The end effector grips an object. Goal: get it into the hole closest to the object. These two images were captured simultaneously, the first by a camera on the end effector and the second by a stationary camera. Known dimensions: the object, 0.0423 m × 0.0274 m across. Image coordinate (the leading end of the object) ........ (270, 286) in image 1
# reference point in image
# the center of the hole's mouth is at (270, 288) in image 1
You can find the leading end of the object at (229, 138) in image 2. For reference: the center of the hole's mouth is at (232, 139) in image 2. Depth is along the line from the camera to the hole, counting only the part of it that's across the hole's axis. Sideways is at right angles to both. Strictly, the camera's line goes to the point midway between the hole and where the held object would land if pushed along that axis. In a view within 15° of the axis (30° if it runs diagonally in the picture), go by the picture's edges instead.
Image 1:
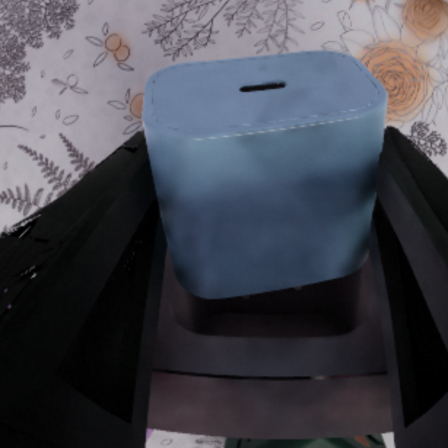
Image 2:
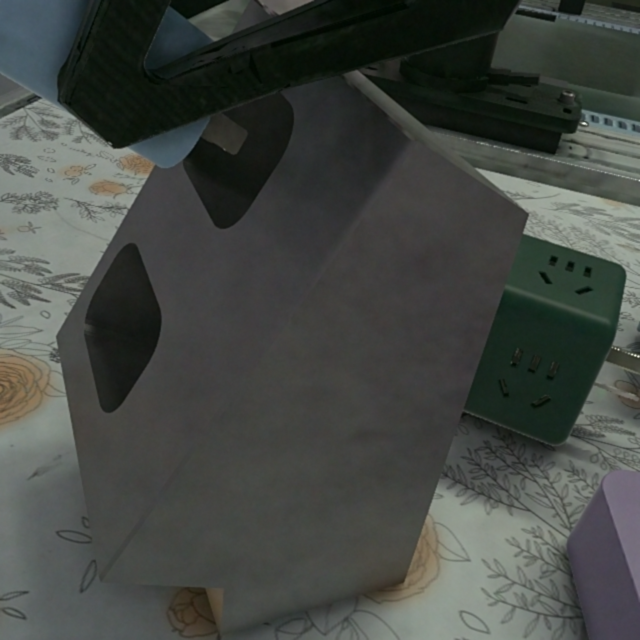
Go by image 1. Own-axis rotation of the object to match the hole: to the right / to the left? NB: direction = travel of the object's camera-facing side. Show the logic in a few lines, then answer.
Across its leading end, its midline runs from (241, 291) to (298, 281)
Matched to the hole, that would run from (241, 285) to (299, 286)
So it's rolled about 14° to the right
Final answer: left
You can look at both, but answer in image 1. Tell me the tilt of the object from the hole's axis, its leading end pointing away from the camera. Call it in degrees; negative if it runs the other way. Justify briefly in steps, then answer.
Leading end at (270, 286)
50 mm back along its center line: (263, 121)
If it were straight, that would be at (262, 109)
The difference has a component of 11.0 px nearer to the camera
At about 2.29 px/mm, that's 11.0 / 2.29 = 4.8 mm
Its rear end leans asin(4.8 / 50) = 6° that way, so its leading end points further from the camera
Final answer: 6
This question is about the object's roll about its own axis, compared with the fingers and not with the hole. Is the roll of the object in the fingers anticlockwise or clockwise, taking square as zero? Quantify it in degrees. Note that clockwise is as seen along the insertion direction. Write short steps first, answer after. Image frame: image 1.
Across its leading end, its midline runs from (241, 291) to (298, 281)
Square in the fingers, that would run from (241, 286) to (299, 286)
So it's rolled about 13° anticlockwise
Final answer: anticlockwise, 13°
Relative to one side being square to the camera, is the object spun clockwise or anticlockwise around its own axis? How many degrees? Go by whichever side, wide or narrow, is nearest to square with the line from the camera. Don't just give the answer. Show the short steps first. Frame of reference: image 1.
Across its leading end, its midline runs from (241, 291) to (298, 281)
Square to the camera, that would run from (241, 287) to (299, 285)
So it's rolled about 10° anticlockwise
Final answer: anticlockwise, 10°
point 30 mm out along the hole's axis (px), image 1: (265, 194)
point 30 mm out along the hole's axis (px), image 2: (115, 77)
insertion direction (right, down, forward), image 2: [0.74, 0.27, 0.62]
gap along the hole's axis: 0.6 mm
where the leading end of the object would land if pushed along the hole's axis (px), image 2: (232, 139)
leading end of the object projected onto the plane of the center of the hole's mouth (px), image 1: (270, 288)
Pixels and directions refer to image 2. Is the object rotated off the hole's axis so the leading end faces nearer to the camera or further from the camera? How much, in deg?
further, 1°
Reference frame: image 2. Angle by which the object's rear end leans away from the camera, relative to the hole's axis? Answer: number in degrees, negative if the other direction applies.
-1
